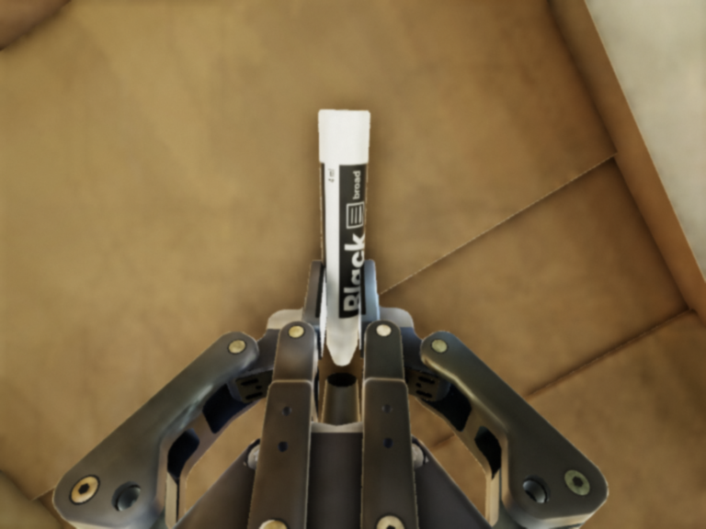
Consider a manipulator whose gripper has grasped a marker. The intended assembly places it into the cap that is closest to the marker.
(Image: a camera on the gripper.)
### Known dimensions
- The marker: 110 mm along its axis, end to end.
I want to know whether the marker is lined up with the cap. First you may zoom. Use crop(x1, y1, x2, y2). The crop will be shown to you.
crop(260, 260, 430, 430)
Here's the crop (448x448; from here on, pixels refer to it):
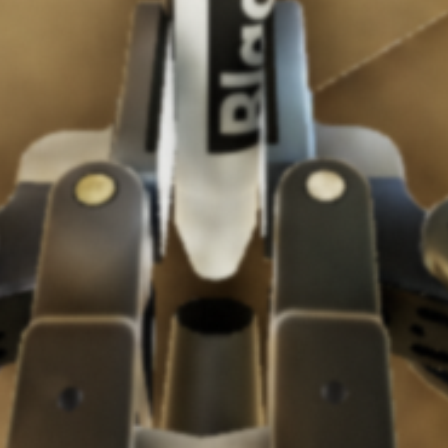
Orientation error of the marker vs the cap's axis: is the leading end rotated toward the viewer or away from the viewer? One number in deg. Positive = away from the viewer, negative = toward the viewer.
+14
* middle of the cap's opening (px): (214, 316)
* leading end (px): (215, 264)
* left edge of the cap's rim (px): (175, 315)
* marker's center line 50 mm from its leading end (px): (217, 10)
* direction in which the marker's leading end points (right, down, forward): [-0.02, 0.92, 0.40]
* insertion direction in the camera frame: [-0.03, 0.99, 0.17]
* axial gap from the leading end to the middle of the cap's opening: 11.0 mm
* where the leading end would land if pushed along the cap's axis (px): (214, 321)
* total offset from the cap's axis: 2.1 mm
